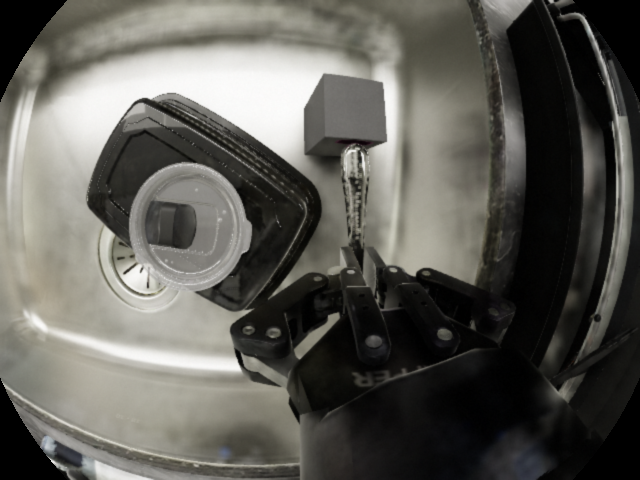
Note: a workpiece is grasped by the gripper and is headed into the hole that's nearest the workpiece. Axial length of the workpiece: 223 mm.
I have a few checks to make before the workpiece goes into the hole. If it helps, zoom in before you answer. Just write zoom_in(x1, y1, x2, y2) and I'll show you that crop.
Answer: zoom_in(280, 100, 420, 240)
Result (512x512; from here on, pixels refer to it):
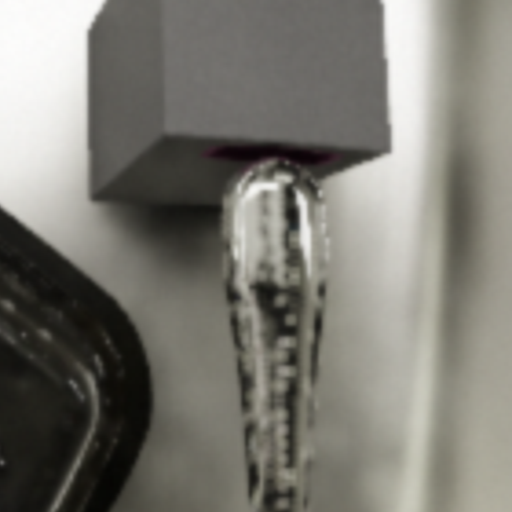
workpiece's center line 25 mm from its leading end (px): (277, 287)
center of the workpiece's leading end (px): (272, 159)
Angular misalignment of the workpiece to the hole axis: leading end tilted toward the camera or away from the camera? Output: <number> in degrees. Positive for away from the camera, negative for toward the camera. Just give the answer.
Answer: -0.3
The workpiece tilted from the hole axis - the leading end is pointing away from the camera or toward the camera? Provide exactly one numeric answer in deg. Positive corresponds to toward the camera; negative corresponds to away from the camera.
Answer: 0.3
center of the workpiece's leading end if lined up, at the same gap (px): (273, 163)
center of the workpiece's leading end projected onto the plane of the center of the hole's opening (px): (272, 151)
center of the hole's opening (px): (272, 155)
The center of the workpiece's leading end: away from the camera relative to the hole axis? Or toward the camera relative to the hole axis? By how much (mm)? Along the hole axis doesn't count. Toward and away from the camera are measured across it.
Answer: Can't tell exactly from this view: somewhere between 10 mm toward and 5 mm away. A closer look or another angle would help.
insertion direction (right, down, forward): [-0.02, -0.98, -0.19]
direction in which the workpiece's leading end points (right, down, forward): [-0.03, -0.98, -0.20]
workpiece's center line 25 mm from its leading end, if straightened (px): (275, 287)
